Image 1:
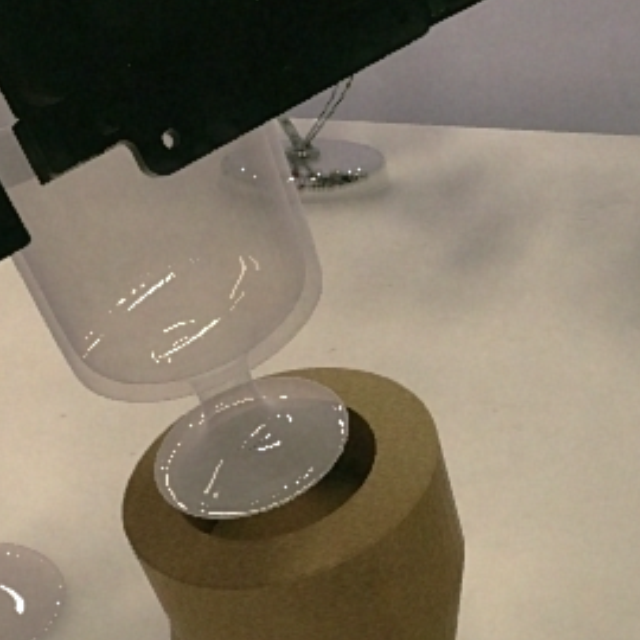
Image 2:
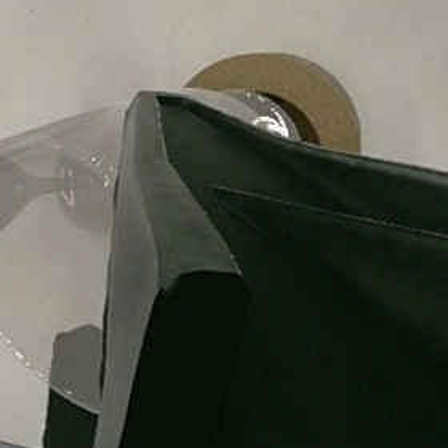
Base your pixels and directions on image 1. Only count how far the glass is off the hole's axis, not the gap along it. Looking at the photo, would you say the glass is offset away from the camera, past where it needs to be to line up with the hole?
Yes
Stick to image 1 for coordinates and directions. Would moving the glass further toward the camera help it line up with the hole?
Yes
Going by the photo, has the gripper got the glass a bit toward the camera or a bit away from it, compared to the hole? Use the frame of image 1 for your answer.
A bit away from the camera, 6 mm.
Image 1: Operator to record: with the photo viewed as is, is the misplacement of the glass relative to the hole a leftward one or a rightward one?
Leftward
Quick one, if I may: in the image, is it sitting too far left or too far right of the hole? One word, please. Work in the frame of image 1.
left
